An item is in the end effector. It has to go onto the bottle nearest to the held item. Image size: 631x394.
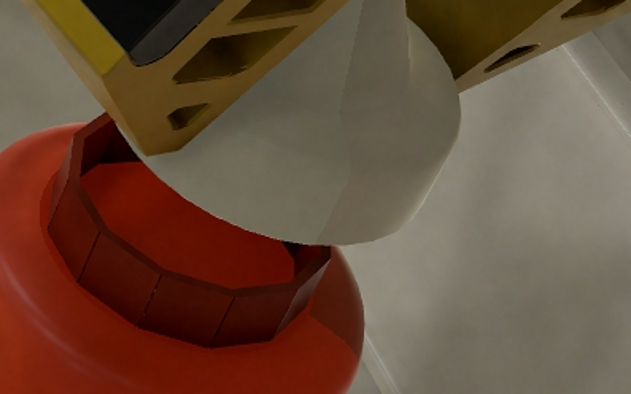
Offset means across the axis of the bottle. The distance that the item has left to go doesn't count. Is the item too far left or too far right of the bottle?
right
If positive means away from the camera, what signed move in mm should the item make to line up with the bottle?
+3.1 mm
